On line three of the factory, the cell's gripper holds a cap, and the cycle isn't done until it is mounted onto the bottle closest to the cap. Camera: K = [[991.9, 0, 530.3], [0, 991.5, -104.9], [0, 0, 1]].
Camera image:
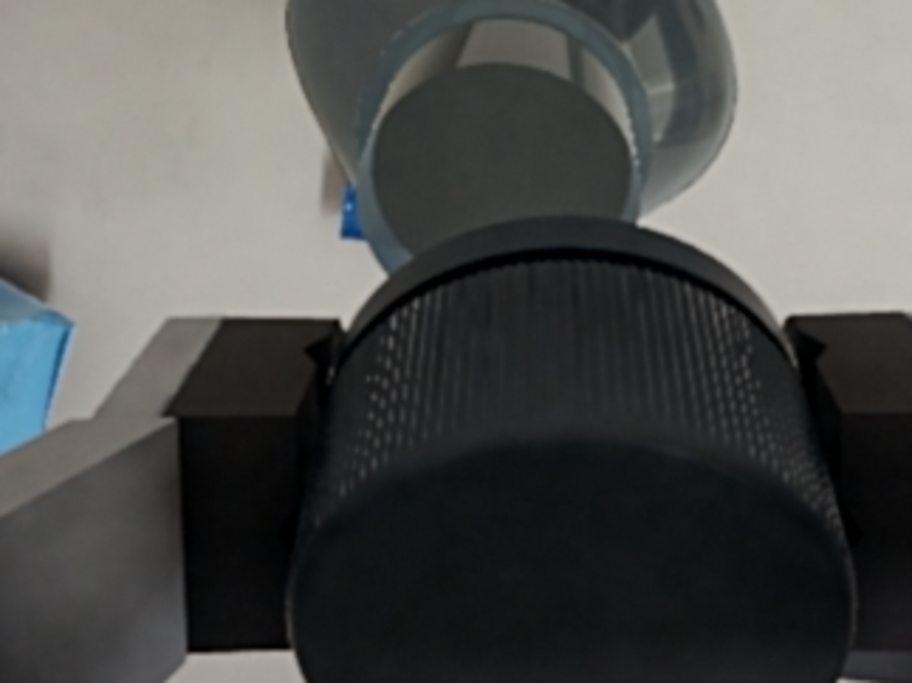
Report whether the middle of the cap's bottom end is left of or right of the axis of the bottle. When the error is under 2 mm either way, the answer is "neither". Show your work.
Leading end at [563, 407], bottle at [498, 198]
Gap along the axis ≈ 31.1 mm
Pushed straight on, it lands at [559, 221]
Its miss has a component of 61.3 px right
Scale that way ≈ 8.76 px/mm
Offset = 61.3 / 8.76 = 7.0 mm
So: right
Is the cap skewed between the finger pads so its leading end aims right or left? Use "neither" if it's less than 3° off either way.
neither
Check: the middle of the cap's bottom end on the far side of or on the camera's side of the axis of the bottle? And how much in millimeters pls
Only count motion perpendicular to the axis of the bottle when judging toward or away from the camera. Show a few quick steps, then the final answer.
Leading end at [563, 407], bottle at [498, 198]
Gap along the axis ≈ 31.1 mm
Pushed straight on, it lands at [559, 221]
Its miss has a component of 20.0 px away from the camera
Scale that way ≈ 8.13 px/mm
Offset = 20.0 / 8.13 = 2.5 mm
So: far side, 2.5 mm
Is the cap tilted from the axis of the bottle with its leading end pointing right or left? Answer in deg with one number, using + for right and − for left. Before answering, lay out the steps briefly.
Leading end at [563, 407]
10 mm back along its center line: [567, 519]
If it were straight, that would be at [565, 500]
The difference has a component of 2.8 px right
At about 13.55 px/mm, that's 2.8 / 13.55 = 0.2 mm
Its tail end leans asin(0.2 / 10) = 1° that way, so its leading end points left
So: -1
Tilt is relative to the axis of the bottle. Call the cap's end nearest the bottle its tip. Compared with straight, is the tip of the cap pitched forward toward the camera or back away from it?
The tip is pitched forward toward the camera.
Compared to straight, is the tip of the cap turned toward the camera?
Yes
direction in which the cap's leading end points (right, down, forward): [0.00, -0.35, 0.94]
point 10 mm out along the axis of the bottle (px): [493, 244]
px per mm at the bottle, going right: 8.8
